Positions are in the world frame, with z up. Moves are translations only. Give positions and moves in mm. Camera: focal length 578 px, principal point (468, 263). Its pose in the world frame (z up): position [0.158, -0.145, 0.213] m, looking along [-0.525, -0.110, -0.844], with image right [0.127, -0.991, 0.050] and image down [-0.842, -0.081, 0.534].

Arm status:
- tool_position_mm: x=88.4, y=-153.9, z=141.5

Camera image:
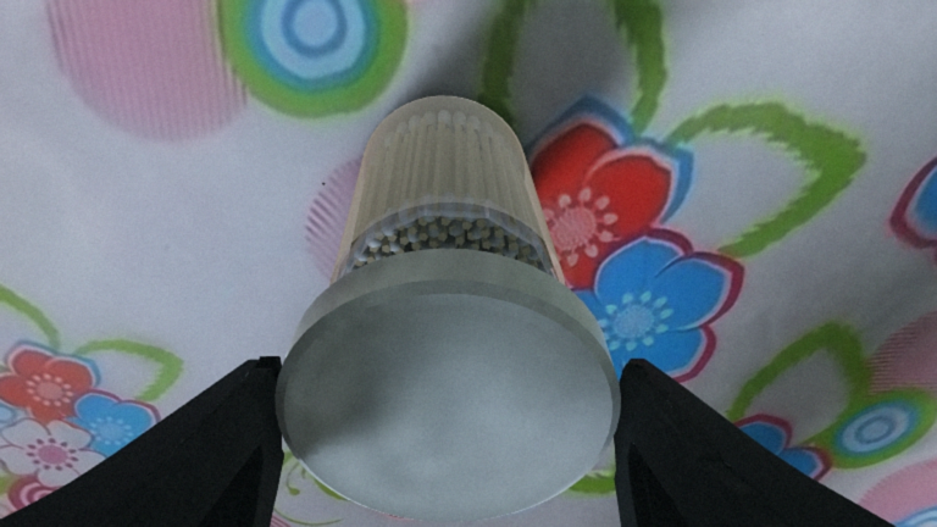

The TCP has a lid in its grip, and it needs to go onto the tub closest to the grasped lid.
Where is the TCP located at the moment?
x=88.4, y=-153.9, z=141.5
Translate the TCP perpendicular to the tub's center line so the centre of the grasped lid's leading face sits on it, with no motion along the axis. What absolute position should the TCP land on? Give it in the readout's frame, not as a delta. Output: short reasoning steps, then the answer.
Now at x=88.4, y=-153.9, z=141.5
Move by x=-7.0, y=-1.1, z=0.0
x: 88.4 - 7.0 = 81.4
y: -153.9 - 1.1 = -155.0
z: 141.5 + 0.0 = 141.5
Answer: x=81.4, y=-155.0, z=141.5
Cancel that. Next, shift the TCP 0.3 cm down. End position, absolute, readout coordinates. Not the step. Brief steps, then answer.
Now at x=88.4, y=-153.9, z=141.5
Move by x=0.0, y=0.0, z=-3.0
x: 88.4 + 0.0 = 88.4
y: -153.9 + 0.0 = -153.9
z: 141.5 - 3.0 = 138.5
Answer: x=88.4, y=-153.9, z=138.5
